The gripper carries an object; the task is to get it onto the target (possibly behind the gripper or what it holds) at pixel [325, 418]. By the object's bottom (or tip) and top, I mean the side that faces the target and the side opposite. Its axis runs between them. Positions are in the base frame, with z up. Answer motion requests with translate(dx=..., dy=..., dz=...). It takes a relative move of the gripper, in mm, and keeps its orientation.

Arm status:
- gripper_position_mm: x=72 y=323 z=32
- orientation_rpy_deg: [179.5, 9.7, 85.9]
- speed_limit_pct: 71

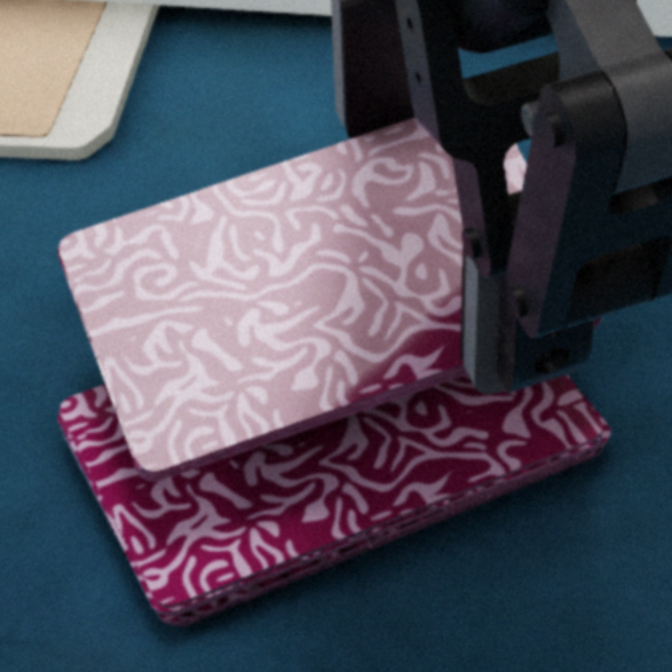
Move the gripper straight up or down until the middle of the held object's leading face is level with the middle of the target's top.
translate(dx=0, dy=0, dz=-19)
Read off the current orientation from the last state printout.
[179.5, 9.7, 85.9]
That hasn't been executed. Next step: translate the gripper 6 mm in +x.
translate(dx=6, dy=0, dz=0)
